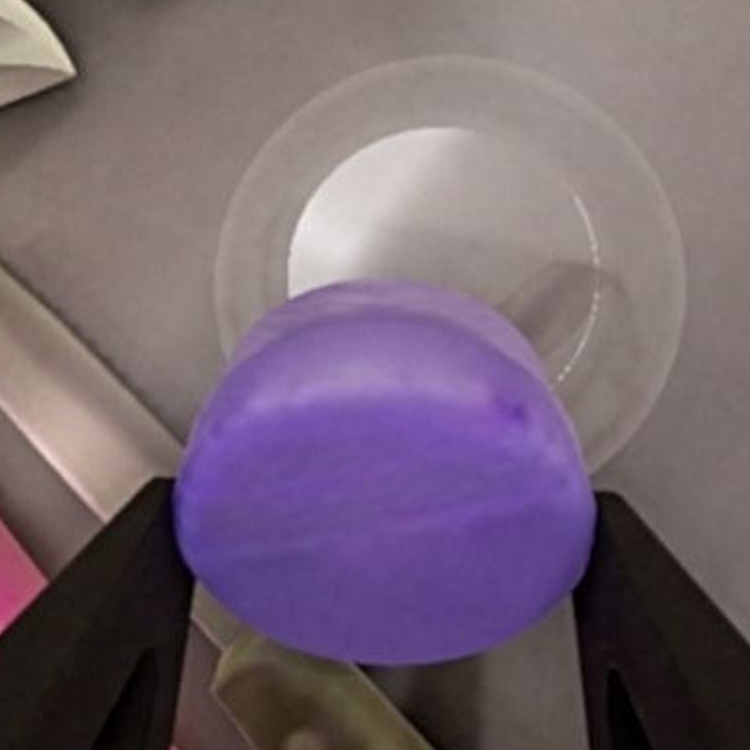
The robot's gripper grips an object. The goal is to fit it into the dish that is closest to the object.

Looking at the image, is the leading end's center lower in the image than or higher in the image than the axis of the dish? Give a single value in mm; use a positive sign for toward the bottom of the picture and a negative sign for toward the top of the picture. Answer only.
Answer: 12.6
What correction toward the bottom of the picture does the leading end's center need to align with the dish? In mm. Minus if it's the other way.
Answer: -12.6
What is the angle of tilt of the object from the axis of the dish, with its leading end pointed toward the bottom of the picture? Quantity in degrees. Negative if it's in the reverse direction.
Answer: -27
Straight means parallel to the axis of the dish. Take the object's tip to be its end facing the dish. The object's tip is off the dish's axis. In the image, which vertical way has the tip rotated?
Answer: Up
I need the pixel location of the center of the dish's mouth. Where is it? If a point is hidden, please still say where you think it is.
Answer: (444, 291)
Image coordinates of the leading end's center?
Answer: (382, 413)
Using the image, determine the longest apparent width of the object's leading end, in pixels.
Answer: 328
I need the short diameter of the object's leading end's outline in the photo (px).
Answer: 245
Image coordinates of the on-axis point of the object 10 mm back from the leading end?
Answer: (381, 478)
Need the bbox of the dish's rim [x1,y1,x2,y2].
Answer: [229, 71, 669, 504]
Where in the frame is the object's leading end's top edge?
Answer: (382, 274)
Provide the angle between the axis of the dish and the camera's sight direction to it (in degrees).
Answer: 7
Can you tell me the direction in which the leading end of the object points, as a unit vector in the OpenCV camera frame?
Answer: [0.08, -0.51, 0.86]
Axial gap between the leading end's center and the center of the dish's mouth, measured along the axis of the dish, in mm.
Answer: Hard to tell when looking along the axis: probably 10 to 21 mm. A side view would help.
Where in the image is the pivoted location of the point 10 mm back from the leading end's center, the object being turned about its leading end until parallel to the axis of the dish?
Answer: (380, 439)
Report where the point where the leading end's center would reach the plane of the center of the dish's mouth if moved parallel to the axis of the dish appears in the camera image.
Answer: (385, 387)
